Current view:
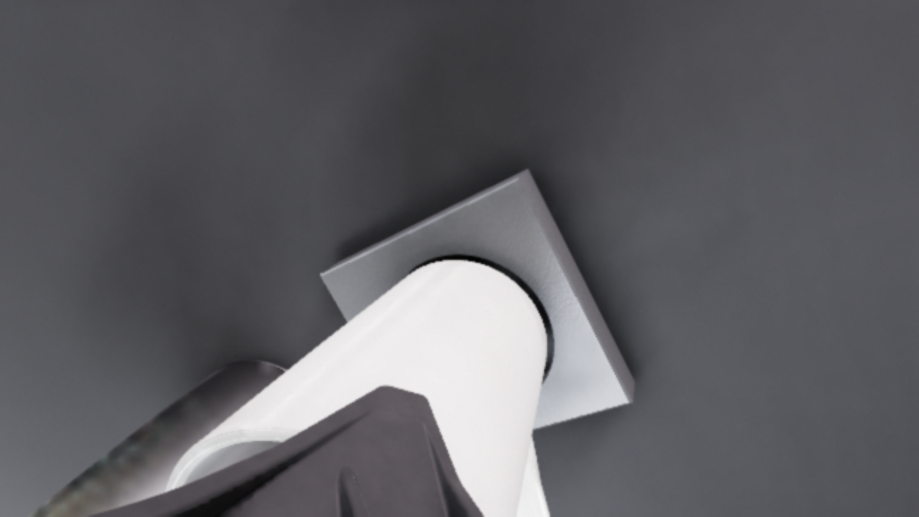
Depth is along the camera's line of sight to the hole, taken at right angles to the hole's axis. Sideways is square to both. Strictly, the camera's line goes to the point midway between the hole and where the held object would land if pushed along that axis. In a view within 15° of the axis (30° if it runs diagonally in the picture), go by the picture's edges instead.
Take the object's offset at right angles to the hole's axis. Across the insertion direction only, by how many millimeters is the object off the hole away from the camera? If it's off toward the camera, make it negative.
-3.4 mm
